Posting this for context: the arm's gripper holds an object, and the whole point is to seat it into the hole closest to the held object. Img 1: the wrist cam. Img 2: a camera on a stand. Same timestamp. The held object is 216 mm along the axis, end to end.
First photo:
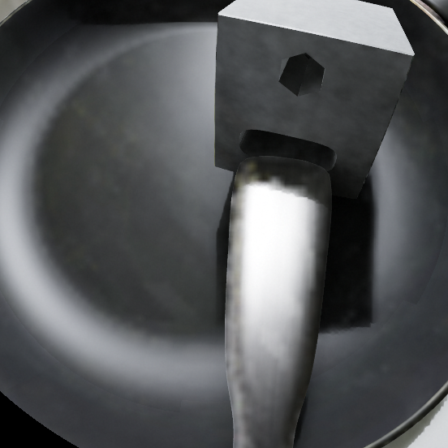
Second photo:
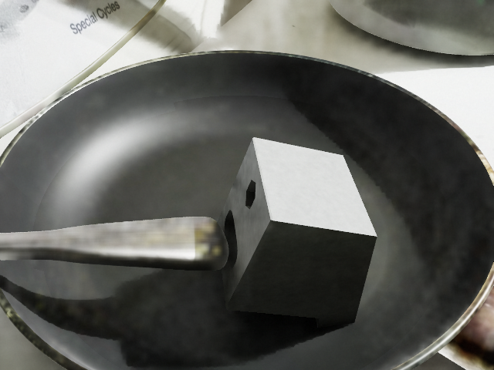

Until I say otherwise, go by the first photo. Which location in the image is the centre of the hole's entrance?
(286, 152)

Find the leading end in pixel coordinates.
(285, 160)

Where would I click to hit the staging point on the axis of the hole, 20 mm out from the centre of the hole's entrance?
(268, 214)

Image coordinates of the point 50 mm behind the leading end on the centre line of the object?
(268, 369)

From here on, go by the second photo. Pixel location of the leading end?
(226, 242)

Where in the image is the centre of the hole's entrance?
(230, 238)

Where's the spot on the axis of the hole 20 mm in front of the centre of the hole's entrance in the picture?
(176, 231)

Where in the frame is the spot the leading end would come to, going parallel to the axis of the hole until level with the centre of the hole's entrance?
(228, 242)

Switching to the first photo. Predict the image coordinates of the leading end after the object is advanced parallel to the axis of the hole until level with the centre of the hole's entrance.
(285, 158)

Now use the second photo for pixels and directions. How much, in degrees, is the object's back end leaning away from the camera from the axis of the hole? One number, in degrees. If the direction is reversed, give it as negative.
-3

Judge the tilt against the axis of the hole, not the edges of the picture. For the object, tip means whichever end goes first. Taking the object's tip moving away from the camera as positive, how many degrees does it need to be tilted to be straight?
-3°

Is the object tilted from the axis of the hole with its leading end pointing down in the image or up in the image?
Up

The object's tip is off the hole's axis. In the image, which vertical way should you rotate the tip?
Down

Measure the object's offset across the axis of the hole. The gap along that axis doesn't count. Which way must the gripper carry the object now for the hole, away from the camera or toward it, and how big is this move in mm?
Toward the camera, 1.6 mm.
